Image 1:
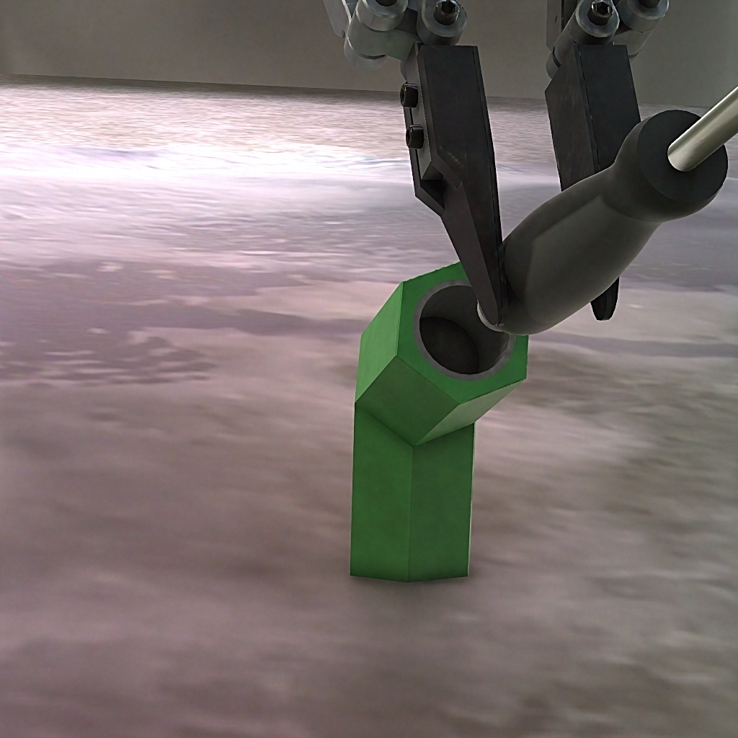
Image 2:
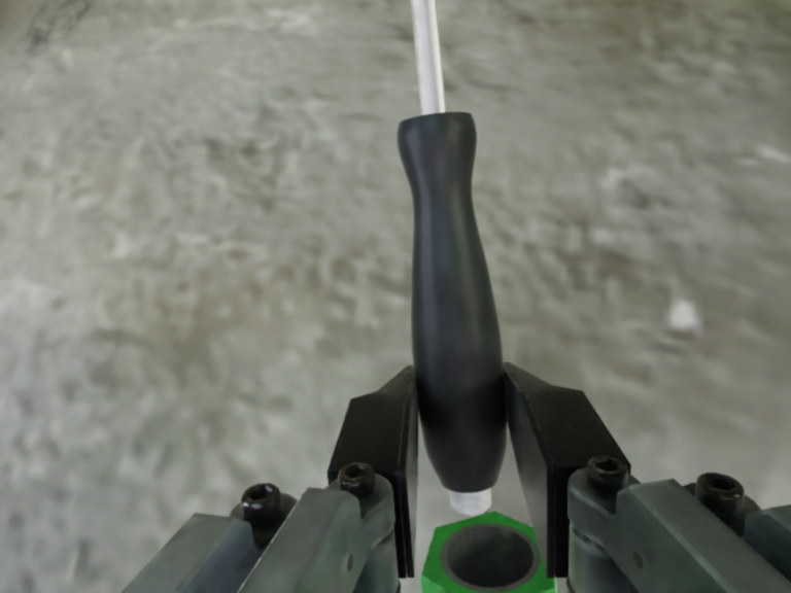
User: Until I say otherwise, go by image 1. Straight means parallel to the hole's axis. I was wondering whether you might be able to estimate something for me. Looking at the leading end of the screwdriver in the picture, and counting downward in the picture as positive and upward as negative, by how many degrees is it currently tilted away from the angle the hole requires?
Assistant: -3°
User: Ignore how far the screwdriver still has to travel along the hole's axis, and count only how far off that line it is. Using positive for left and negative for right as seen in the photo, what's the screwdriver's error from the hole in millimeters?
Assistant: -3.4 mm
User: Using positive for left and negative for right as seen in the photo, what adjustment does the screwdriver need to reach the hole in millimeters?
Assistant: +3.4 mm
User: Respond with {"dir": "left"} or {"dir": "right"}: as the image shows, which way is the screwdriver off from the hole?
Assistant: {"dir": "right"}
